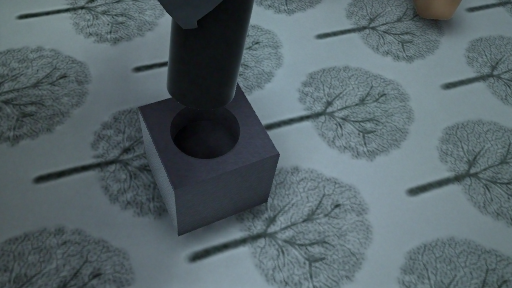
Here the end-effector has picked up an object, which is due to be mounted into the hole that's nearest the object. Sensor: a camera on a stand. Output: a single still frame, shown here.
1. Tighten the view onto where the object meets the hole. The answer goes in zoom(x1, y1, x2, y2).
zoom(60, 0, 330, 270)
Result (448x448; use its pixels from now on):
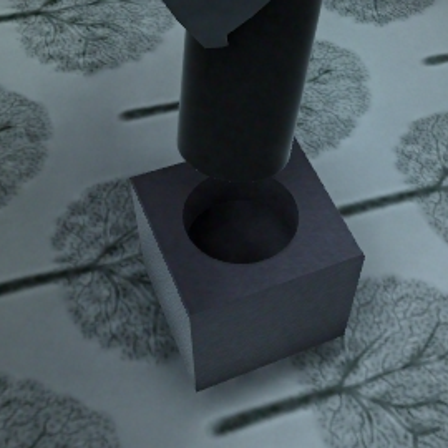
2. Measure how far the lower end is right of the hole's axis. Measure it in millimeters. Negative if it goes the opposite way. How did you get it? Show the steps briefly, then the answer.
Lower end at (233, 145), hole at (241, 214)
Gap along the axis ≈ 13.6 mm
Pushed straight in, it lands at (233, 191)
Its miss has a component of 8.0 px left
Scale that way ≈ 5.24 px/mm
Offset = 8.0 / 5.24 = 1.5 mm
So: -1.5
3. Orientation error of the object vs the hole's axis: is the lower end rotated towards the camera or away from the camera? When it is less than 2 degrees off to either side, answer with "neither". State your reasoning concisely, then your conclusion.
Lower end at (233, 145)
20 mm back along its center line: (248, 48)
If it were straight, that would be at (234, 62)
The difference has a component of 16.5 px away from the camera
At about 4.36 px/mm, that's 16.5 / 4.36 = 3.8 mm
Its upper end leans asin(3.8 / 20) = 11° that way, so its lower end points towards the camera
So: towards
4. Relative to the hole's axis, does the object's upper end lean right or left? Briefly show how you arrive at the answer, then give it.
Lower end at (233, 145)
20 mm back along its center line: (248, 48)
If it were straight, that would be at (234, 62)
The difference has a component of 13.7 px right
At about 6.29 px/mm, that's 13.7 / 6.29 = 2.2 mm
Its upper end leans asin(2.2 / 20) = 6° that way, so its lower end points left
So: right
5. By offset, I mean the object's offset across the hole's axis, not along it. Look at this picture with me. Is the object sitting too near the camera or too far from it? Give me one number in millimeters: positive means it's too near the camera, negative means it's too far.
-5.7 mm
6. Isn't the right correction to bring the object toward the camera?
Yes
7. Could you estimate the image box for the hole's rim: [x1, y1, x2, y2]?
[182, 169, 298, 263]
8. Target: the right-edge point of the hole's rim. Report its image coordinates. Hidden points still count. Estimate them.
(298, 215)
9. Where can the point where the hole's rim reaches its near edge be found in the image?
(240, 264)
